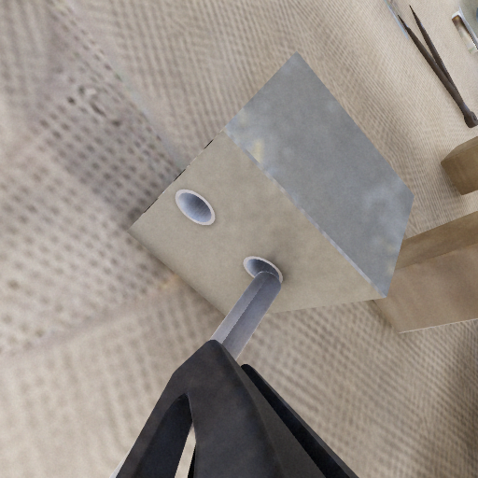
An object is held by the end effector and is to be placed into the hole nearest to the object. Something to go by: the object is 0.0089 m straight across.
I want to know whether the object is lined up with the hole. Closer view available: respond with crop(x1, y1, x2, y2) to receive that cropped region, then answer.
crop(210, 250, 370, 410)
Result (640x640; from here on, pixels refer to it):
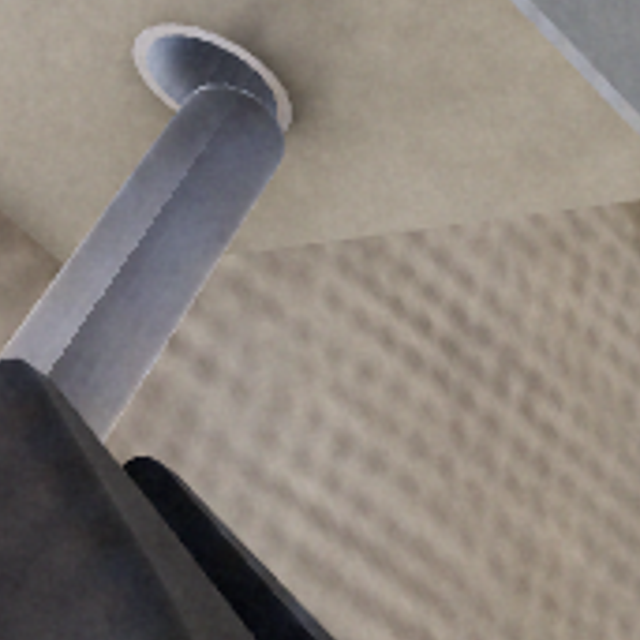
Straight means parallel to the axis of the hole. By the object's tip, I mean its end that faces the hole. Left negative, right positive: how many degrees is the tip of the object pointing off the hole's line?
5°
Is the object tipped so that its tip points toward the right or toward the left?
Its tip points toward the right.
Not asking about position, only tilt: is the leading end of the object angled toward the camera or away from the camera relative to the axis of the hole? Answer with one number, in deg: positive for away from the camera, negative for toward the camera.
5
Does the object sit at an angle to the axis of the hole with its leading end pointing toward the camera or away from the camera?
Away
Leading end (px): [242, 116]
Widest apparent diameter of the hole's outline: 146 px
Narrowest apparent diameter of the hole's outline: 73 px
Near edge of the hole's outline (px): [228, 49]
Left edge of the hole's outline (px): [147, 48]
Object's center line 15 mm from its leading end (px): [147, 256]
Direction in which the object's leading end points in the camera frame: [0.52, -0.61, 0.60]
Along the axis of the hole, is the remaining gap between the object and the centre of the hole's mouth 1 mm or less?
Yes
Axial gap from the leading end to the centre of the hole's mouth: 0.0010 m
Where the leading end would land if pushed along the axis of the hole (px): [247, 107]
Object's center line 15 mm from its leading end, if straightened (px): [159, 272]
